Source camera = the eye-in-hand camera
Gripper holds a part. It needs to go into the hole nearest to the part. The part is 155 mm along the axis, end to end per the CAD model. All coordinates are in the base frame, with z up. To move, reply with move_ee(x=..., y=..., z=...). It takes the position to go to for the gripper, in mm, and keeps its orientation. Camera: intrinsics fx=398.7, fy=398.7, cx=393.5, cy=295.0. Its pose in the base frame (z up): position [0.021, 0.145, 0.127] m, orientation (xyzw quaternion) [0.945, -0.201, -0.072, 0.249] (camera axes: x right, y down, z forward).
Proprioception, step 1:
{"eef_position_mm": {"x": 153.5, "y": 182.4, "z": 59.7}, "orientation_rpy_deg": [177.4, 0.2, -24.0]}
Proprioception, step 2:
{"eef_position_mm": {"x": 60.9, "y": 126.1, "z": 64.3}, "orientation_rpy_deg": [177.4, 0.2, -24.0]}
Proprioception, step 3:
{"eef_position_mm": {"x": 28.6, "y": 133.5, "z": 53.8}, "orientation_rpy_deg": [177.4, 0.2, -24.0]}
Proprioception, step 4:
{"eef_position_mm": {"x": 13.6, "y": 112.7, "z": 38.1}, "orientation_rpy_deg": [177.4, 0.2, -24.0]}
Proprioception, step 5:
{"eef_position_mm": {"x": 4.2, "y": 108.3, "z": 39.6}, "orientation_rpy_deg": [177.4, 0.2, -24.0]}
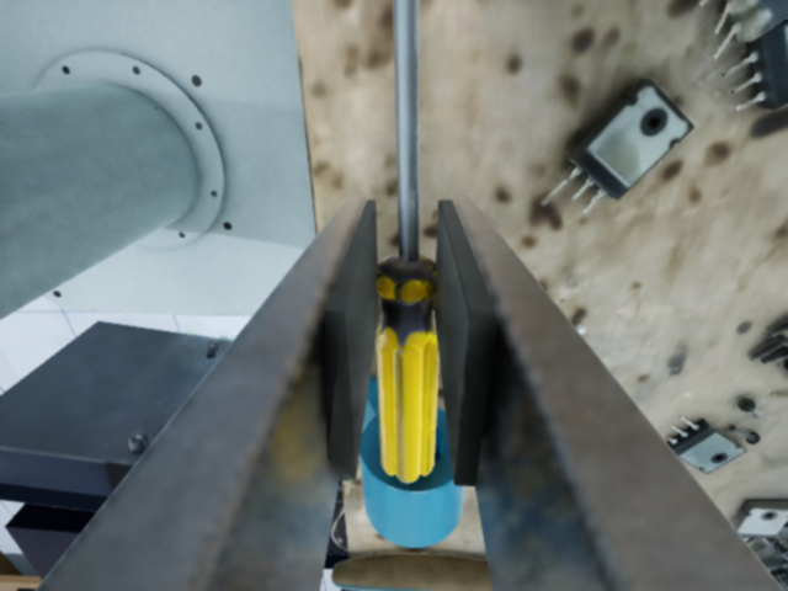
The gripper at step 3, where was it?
{"x": 28.6, "y": 133.5, "z": 53.8}
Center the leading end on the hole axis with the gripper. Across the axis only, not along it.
move_ee(x=6.2, y=107.4, z=28.6)
